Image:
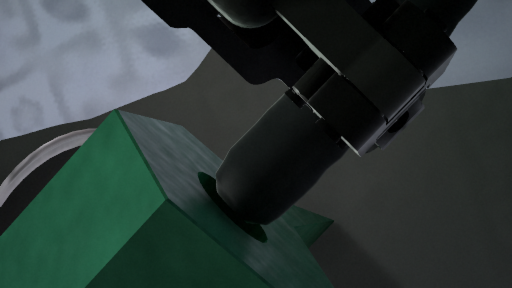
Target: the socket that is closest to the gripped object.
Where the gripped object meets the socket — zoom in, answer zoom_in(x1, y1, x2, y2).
zoom_in(180, 68, 400, 288)
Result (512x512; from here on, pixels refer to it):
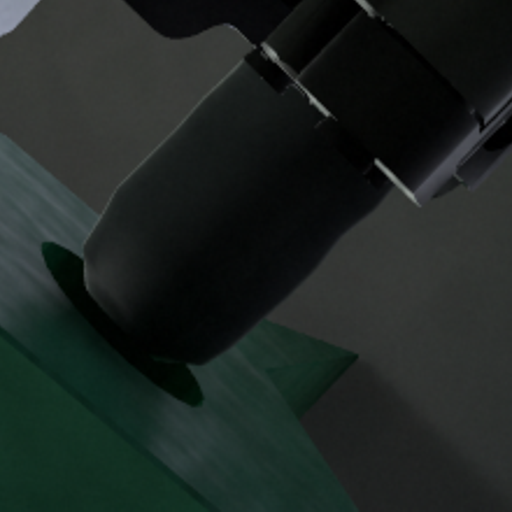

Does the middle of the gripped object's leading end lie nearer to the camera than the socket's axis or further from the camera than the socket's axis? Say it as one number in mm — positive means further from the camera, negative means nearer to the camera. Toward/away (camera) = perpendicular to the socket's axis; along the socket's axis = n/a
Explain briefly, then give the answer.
Leading end at (120,323), socket at (122,322)
Gap along the axis ≈ 1.3 mm
Pushed straight in, it lands at (112,332)
Its miss has a component of 13.7 px nearer to the camera
Scale that way ≈ 2.22 px/mm
Offset = 13.7 / 2.22 = 6.2 mm
Answer: -6.2

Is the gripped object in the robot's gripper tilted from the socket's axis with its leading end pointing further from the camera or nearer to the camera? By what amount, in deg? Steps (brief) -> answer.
If it were straight, the gripped object would be seen about 76° from end-on
It's seen about 83° from end-on
Its rear end leans 83 - 76 = 7° further from the camera, so its leading end points nearer to the camera
Answer: Nearer, 7 degrees

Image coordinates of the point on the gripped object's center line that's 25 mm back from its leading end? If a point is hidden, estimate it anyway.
(285,157)

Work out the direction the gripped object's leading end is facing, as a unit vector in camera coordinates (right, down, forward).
[-0.70, 0.71, 0.08]
